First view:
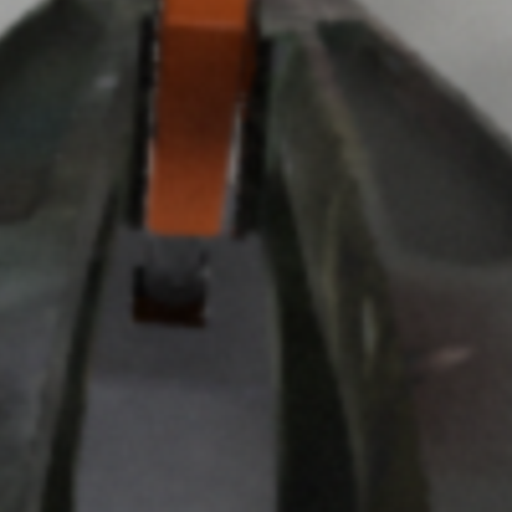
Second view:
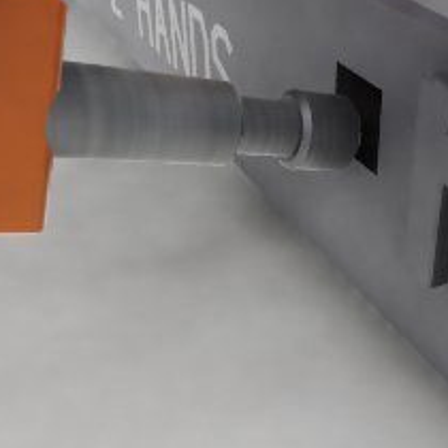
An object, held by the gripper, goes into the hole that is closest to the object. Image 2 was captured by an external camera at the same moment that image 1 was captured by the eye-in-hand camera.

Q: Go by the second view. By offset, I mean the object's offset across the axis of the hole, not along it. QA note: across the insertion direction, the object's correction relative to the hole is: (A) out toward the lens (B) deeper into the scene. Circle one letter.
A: A

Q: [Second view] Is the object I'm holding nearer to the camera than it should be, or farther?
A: It's farther than it should be.

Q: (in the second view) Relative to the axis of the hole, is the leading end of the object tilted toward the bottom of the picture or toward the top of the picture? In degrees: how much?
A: down, 12°

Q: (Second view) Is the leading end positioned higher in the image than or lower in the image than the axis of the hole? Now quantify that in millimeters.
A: lower, 1.4 mm

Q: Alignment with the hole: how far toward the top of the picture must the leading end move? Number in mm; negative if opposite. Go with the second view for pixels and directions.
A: 1.4

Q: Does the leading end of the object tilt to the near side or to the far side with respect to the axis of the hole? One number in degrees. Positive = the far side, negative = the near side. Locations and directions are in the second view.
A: 7
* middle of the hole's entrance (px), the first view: (170, 297)
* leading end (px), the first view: (174, 279)
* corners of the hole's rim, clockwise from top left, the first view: (135, 266), (208, 272), (206, 328), (130, 322)
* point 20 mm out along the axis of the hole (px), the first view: (182, 184)
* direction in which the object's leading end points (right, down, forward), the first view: [-0.06, 0.56, 0.82]
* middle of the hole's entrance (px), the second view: (356, 117)
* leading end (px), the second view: (342, 133)
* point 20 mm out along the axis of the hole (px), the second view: (166, 148)
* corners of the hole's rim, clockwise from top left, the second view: (336, 60), (382, 90), (377, 176), (334, 141)
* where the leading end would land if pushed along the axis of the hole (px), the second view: (354, 131)
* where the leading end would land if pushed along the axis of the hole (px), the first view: (174, 287)

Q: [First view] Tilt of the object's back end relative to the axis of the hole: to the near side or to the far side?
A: near side

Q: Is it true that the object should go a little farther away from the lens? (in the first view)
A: No

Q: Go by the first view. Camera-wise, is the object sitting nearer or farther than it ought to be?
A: farther
